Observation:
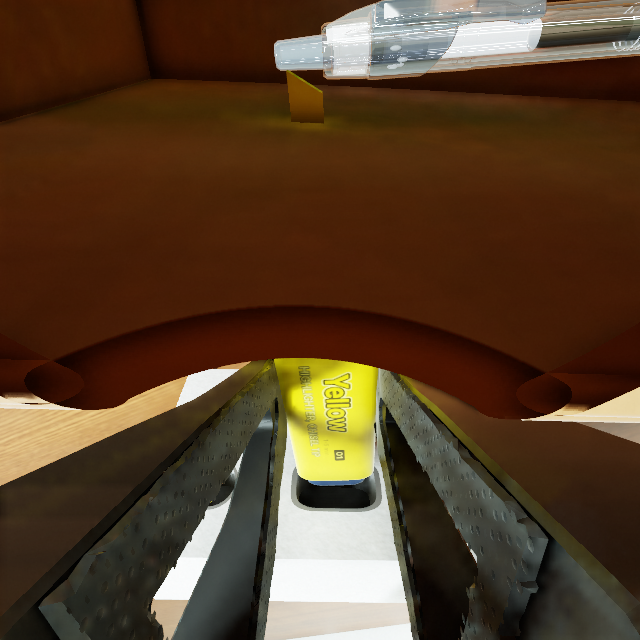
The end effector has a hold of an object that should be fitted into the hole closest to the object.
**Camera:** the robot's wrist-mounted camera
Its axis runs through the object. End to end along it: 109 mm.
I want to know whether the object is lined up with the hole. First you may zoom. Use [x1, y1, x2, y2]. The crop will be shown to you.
[180, 310, 410, 540]
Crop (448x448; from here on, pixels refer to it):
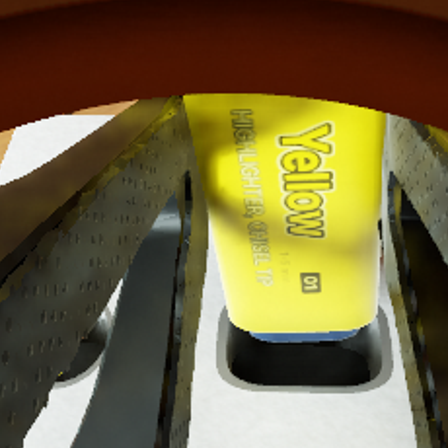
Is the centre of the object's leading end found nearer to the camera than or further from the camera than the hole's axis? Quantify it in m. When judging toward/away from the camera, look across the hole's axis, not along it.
0.0031 m further
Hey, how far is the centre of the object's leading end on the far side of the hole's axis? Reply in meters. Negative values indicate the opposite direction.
+0.0031
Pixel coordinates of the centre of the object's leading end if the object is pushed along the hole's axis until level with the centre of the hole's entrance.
(303, 322)
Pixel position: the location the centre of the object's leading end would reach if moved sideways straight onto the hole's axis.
(304, 335)
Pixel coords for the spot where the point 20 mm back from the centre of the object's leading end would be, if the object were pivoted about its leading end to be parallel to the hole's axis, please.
(308, 249)
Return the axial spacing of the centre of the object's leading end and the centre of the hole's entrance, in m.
0.0017
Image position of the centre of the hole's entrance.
(303, 340)
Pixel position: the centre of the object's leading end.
(304, 317)
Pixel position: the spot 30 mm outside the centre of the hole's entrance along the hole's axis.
(311, 235)
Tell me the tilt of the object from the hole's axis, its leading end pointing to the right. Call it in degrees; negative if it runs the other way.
+4.4
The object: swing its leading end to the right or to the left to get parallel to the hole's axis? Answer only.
Left
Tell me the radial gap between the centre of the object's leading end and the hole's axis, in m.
0.0031
